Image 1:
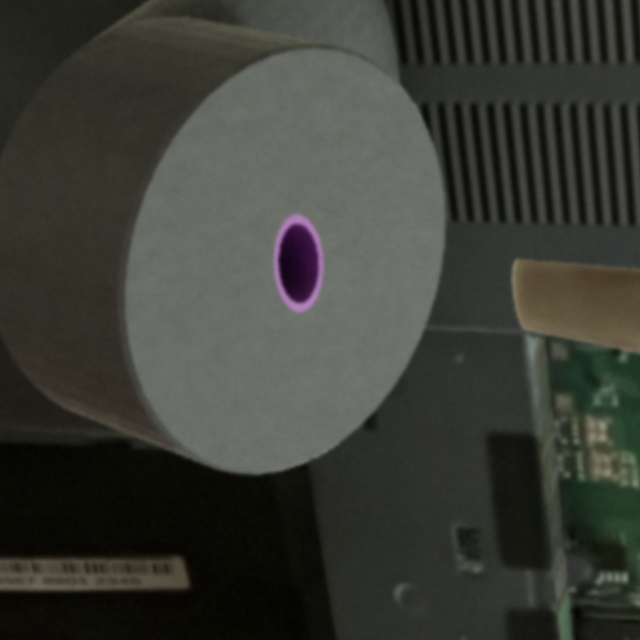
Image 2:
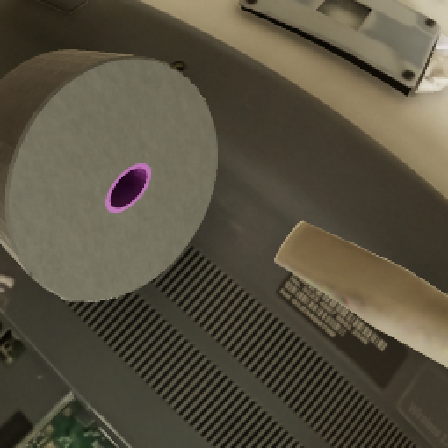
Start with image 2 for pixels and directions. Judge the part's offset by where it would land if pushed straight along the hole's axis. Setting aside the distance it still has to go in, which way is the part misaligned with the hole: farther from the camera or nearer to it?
Farther

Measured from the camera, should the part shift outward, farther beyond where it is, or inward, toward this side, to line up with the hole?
Inward

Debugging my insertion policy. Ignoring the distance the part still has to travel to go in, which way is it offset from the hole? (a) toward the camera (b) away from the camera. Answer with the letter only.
b

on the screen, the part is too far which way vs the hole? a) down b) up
b

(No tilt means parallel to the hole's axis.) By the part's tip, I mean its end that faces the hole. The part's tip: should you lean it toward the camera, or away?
away

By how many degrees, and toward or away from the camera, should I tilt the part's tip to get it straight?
8 degrees, away from the camera.
